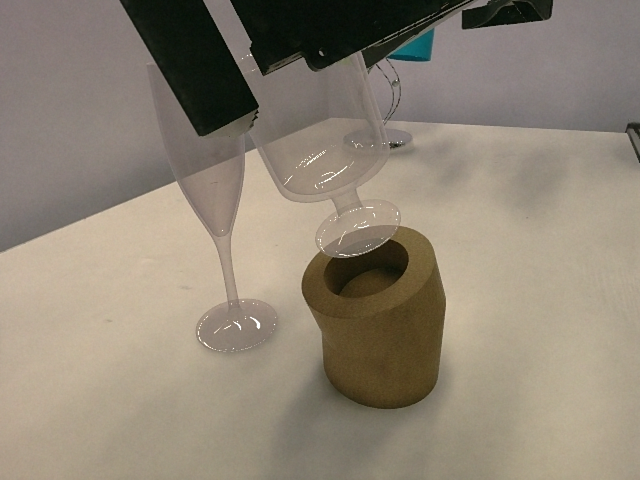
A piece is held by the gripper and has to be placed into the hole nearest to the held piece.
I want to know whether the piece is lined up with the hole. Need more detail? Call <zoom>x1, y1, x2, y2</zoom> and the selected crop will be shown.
<zoom>160, 0, 530, 370</zoom>
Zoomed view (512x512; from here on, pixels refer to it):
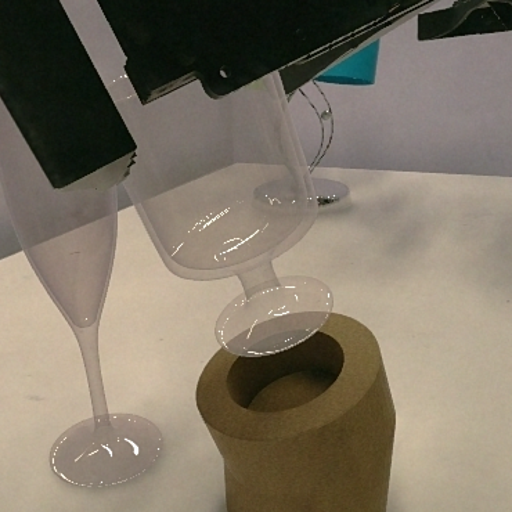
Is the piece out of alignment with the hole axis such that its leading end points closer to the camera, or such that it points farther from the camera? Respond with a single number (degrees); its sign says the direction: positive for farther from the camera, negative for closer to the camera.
0
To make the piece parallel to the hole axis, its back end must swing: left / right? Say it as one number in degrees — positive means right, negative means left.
+1
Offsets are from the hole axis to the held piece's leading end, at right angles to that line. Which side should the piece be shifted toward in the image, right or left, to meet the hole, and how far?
Left, 4 mm
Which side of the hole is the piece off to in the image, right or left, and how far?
Right, 4 mm
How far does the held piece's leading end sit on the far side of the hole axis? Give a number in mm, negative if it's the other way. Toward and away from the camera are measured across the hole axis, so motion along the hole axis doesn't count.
+7
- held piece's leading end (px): [274, 317]
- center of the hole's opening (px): [283, 367]
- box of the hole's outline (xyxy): [226, 329, 344, 412]
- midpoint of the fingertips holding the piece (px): [178, 103]
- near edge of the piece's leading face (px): [287, 351]
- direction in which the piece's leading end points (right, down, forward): [0.36, 0.77, 0.53]
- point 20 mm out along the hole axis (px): [270, 335]
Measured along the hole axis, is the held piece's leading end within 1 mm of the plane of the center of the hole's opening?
no
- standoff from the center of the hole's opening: 24 mm
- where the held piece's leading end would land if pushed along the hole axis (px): [288, 356]
